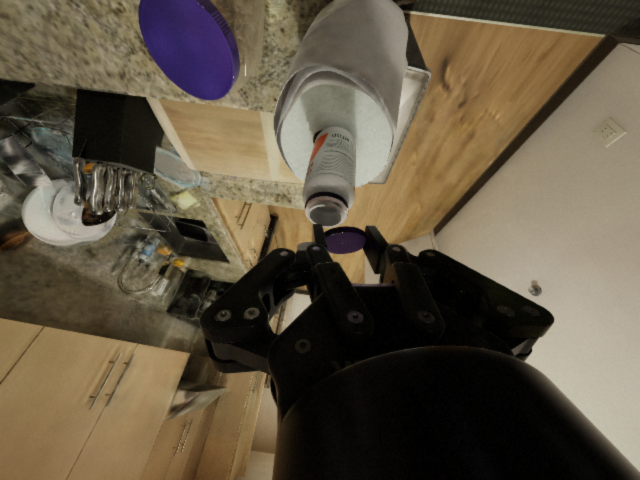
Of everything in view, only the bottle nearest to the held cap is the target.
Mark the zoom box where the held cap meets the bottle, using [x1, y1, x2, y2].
[290, 160, 430, 300]
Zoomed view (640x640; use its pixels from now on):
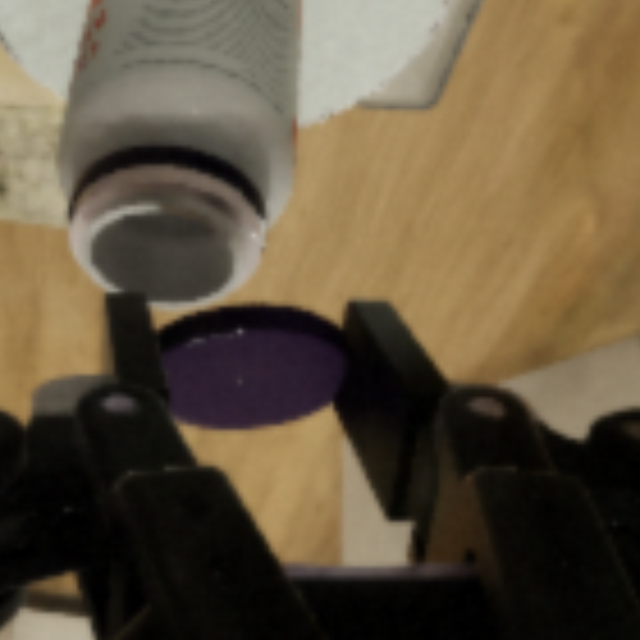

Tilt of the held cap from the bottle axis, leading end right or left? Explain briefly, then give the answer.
Leading end at [242, 360]
10 mm back along its center line: [246, 411]
If it were straight, that would be at [238, 409]
The difference has a component of 8.2 px right
At about 5.86 px/mm, that's 8.2 / 5.86 = 1.4 mm
Its back end leans asin(1.4 / 10) = 8° that way, so its leading end points left
=> left
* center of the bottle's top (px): [161, 261]
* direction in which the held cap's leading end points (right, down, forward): [-0.02, -0.88, 0.48]
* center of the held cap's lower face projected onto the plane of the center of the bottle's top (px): [250, 262]
